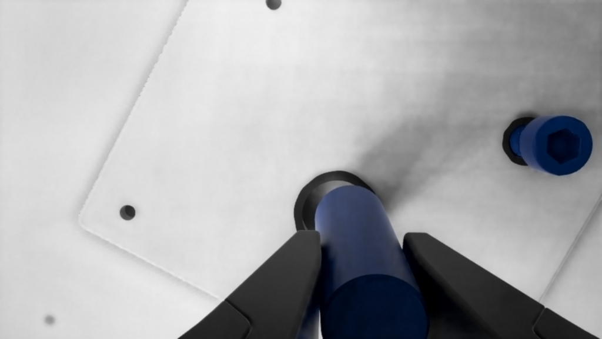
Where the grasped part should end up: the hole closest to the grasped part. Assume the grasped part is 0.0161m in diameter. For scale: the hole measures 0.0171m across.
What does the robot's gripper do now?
Swing the grasped part's back end 8 degrees up in the image, pivoting on its leading end. Shift the grasped part 2 mm left and 1 mm down in the image. Then guide it straight in.
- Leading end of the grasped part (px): x=350, y=218
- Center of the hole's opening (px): x=337, y=215
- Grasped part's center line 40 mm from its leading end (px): x=368, y=297
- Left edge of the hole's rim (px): x=301, y=215
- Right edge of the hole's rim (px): x=372, y=215
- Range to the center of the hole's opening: 14.4 cm
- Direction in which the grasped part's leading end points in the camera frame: [0.01, -0.24, 0.97]
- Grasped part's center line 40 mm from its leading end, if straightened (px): x=372, y=264
